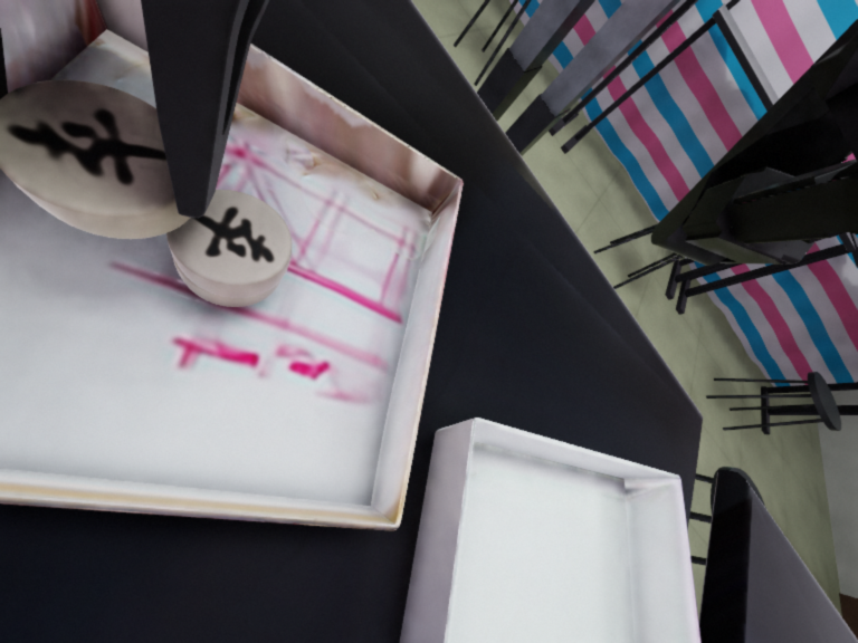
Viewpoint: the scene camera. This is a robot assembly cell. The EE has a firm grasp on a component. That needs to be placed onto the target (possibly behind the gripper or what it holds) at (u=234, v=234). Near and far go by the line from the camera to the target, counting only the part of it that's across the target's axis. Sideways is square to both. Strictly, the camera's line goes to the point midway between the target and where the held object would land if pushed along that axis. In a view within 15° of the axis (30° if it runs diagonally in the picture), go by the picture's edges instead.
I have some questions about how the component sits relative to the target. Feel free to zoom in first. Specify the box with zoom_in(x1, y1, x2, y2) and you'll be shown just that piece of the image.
zoom_in(0, 0, 440, 440)
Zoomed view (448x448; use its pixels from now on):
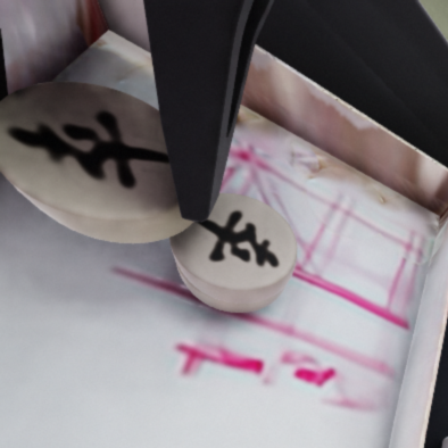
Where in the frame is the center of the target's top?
[238, 239]
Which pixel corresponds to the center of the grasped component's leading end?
[125, 184]
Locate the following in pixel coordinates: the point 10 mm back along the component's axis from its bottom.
[104, 150]
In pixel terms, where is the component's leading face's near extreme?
[145, 244]
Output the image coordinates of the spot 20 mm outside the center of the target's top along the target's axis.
[233, 186]
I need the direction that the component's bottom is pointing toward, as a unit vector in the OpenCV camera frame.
[-0.49, 0.20, 0.85]
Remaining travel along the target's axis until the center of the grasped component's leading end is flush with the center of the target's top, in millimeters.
5 mm
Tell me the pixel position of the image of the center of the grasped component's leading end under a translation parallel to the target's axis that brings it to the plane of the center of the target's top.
[133, 198]
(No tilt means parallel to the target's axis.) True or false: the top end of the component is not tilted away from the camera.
True
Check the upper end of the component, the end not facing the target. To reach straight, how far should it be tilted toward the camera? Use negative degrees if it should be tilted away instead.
-3.5°
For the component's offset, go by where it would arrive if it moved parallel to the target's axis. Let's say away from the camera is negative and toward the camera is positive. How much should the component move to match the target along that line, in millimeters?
+12 mm
